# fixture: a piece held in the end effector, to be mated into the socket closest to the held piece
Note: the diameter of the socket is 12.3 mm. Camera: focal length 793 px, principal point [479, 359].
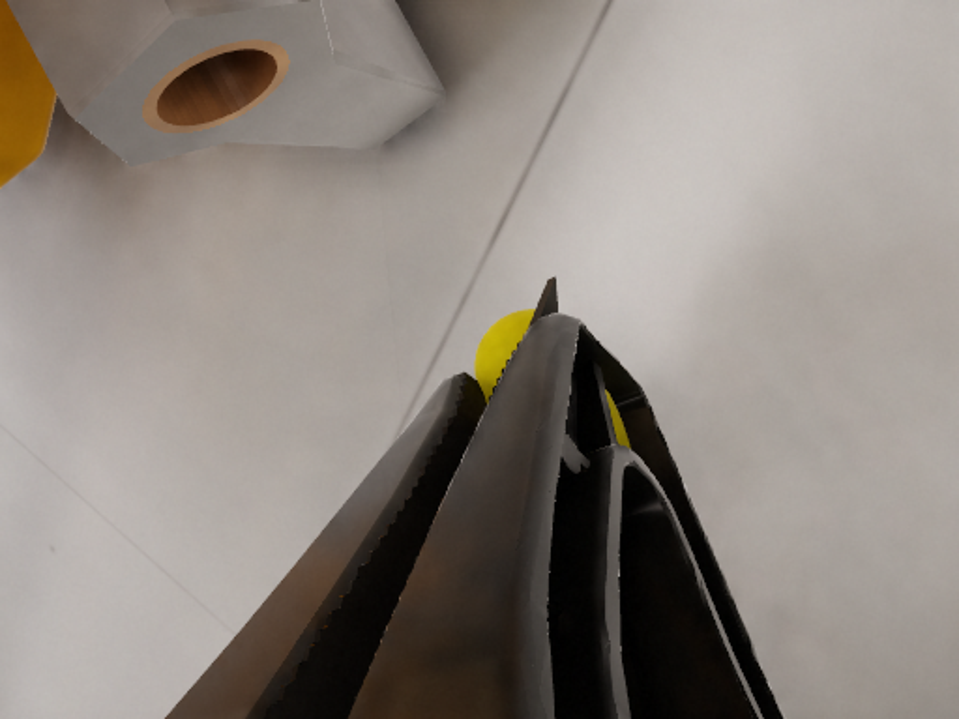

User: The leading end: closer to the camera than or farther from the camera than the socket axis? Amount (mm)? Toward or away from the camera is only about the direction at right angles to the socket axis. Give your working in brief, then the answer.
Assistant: Leading end at [510, 313], socket at [218, 89]
Gap along the axis ≈ 32.4 mm
Pushed straight in, it lands at [337, 0]
Its miss has a component of 22.5 px closer to the camera
Scale that way ≈ 5.19 px/mm
Offset = 22.5 / 5.19 = 4.3 mm
Answer: closer, 4.3 mm
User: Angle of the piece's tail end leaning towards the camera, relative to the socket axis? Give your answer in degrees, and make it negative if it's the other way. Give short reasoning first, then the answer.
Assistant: Leading end at [510, 313]
10 mm back along its center line: [553, 416]
If it were straight, that would be at [563, 411]
The difference has a component of 0.2 px closer to the camera
At about 1.44 px/mm, that's 0.2 / 1.44 = 0.1 mm
Its tail end leans asin(0.1 / 10) = 1° that way, so its leading end points farther from the camera
Answer: 1
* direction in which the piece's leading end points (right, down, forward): [-0.39, -0.92, 0.03]
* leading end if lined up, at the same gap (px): [381, 386]
